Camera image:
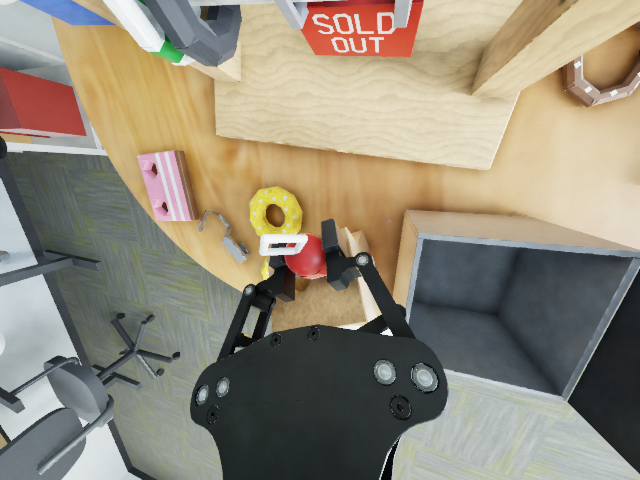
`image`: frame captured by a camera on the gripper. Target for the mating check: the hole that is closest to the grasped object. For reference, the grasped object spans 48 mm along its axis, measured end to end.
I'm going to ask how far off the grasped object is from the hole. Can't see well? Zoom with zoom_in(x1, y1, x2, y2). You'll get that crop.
zoom_in(220, 160, 410, 350)
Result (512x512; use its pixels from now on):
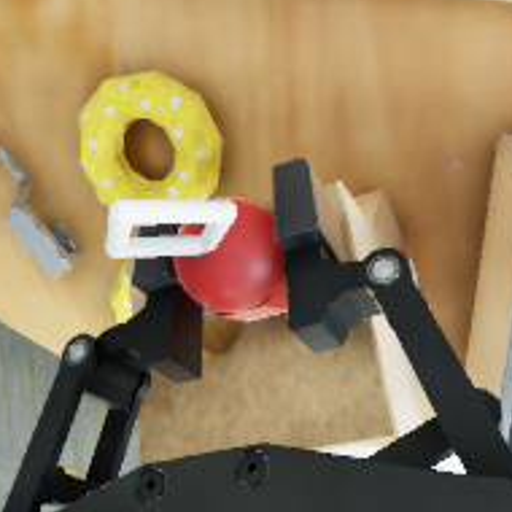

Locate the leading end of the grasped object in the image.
(259, 264)

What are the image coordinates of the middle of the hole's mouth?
(204, 306)

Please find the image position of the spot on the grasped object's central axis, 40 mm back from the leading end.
(150, 223)

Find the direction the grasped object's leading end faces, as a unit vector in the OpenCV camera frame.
[0.38, 0.23, 0.89]

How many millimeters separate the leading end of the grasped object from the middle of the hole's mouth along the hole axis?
7.5 mm

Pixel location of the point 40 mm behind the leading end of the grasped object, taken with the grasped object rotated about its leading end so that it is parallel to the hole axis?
(158, 204)

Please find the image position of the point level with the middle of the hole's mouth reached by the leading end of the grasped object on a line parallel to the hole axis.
(271, 272)

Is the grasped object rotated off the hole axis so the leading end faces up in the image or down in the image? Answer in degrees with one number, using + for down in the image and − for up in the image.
-4

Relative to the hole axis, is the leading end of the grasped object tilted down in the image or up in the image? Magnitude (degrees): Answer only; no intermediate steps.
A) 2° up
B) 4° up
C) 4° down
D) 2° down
B

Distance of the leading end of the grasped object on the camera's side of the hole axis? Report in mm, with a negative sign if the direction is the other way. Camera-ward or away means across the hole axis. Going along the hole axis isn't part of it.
11.9

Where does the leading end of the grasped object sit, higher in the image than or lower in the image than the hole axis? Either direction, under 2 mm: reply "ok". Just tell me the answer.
higher

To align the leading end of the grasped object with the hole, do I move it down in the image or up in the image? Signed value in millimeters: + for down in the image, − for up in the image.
13.2
